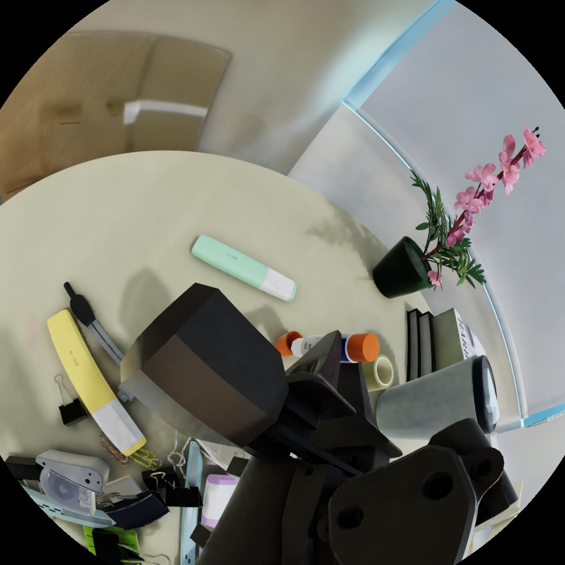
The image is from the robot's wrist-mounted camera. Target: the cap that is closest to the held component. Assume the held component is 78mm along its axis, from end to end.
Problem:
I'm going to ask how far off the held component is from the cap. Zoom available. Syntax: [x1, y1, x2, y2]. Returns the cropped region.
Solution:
[240, 300, 340, 400]
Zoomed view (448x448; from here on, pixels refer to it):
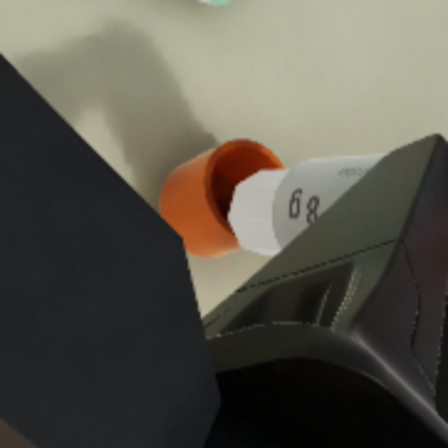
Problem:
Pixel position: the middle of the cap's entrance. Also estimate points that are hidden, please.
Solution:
(249, 189)
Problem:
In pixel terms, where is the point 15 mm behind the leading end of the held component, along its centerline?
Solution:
(311, 214)
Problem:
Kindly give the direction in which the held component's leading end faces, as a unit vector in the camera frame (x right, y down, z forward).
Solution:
[-0.52, 0.22, 0.83]
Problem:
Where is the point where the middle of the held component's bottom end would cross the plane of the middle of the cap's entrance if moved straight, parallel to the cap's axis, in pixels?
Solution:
(252, 217)
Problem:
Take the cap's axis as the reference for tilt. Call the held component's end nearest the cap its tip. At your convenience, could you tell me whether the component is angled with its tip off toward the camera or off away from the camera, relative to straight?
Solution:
Away
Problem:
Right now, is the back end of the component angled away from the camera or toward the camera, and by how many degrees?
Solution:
Toward the camera, 4 degrees
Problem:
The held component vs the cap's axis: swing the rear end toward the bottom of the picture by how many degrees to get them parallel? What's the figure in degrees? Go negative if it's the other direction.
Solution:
-13
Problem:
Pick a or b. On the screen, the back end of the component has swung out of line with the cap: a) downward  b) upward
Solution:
a
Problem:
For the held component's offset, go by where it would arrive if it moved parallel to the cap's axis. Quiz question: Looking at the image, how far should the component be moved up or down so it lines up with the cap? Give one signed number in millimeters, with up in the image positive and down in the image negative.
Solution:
+5 mm
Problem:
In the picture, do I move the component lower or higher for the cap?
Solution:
Move it higher in the picture.
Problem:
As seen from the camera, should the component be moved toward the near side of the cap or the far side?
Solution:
far
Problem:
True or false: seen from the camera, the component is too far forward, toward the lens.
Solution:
True
